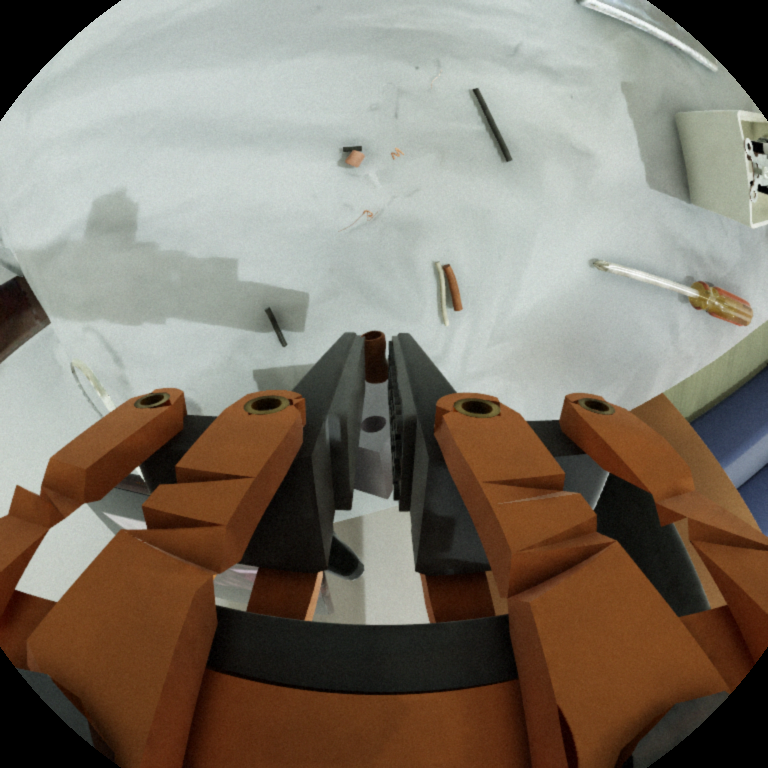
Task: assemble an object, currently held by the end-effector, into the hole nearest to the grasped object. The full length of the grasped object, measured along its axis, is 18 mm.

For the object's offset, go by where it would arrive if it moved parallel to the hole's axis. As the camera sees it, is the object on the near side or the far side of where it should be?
the near side
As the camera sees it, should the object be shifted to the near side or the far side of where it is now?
the far side
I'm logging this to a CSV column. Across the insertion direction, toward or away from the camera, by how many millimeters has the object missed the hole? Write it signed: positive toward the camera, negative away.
4.5
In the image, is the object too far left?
No
